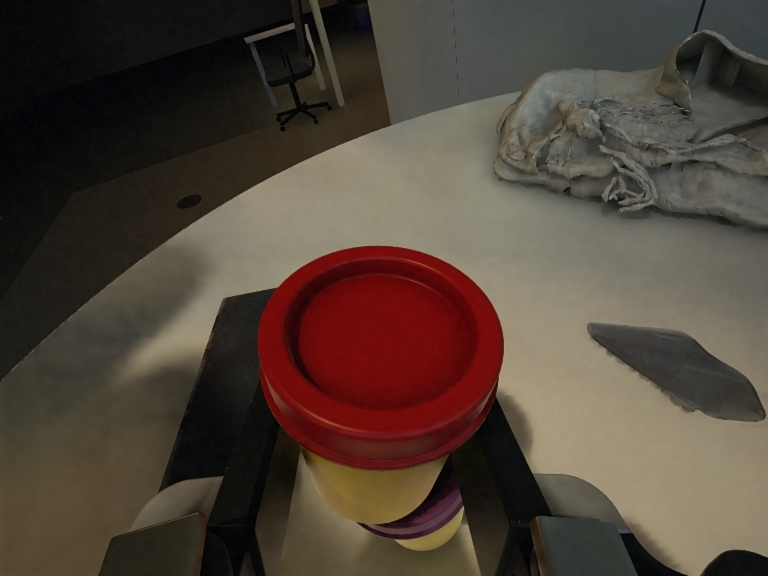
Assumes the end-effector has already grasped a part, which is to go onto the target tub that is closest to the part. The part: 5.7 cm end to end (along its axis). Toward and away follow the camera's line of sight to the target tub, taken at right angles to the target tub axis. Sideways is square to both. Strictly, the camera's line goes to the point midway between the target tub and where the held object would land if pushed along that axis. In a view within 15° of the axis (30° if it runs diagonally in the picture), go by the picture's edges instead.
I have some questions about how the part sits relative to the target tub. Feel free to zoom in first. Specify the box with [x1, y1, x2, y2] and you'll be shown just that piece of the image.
[180, 216, 540, 576]
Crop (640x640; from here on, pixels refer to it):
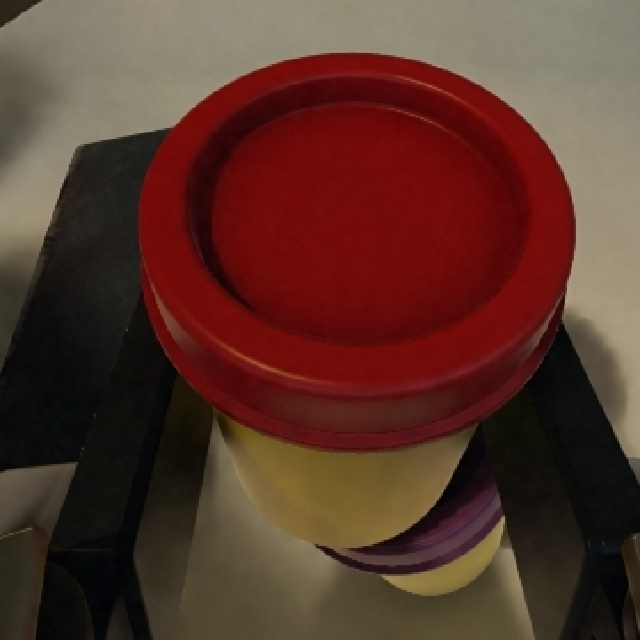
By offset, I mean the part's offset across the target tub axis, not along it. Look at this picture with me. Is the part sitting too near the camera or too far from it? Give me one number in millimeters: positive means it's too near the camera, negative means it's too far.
+6.2 mm
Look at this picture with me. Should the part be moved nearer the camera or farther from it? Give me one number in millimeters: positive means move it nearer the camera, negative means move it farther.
-6.2 mm
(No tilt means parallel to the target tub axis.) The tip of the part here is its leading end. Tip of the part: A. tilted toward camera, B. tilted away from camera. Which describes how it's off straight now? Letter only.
B
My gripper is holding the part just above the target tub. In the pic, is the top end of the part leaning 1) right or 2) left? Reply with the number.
1
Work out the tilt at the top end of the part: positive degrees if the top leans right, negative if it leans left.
+12.3°
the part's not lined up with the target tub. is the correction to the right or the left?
to the right
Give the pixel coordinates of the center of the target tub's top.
(387, 405)
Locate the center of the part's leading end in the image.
(345, 418)
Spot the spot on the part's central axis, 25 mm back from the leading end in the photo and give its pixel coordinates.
(349, 341)
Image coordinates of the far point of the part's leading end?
(306, 321)
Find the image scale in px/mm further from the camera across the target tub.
5.3
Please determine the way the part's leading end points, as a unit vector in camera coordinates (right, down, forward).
[-0.04, 0.71, 0.70]
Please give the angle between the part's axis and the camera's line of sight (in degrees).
21.7°
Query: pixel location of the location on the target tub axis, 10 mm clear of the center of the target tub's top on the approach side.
(377, 380)
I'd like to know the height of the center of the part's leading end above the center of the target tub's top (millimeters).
16.0 mm
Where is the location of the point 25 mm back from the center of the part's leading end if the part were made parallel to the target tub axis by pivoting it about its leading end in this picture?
(304, 340)
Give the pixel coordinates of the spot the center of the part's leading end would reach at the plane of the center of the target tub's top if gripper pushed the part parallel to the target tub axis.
(365, 456)
